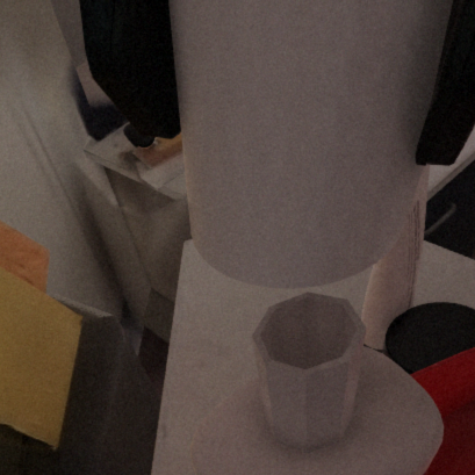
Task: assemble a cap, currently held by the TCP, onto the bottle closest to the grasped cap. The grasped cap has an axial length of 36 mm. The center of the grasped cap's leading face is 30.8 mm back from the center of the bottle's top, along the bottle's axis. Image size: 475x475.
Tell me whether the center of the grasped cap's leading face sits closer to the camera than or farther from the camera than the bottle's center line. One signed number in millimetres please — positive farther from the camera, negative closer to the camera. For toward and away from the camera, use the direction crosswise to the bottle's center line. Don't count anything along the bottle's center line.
-7.7

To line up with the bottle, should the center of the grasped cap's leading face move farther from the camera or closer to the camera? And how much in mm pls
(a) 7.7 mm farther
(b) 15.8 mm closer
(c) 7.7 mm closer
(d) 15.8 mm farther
a

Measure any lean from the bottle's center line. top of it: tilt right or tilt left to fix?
left

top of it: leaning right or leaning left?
right

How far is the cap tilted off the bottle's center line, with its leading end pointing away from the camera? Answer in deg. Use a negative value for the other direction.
-1
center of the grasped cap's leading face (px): [292, 216]
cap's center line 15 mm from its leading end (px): [308, 72]
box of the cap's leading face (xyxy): [191, 157, 404, 288]
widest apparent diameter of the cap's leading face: 213 px
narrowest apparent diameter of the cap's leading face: 130 px
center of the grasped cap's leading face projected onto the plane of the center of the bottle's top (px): [297, 365]
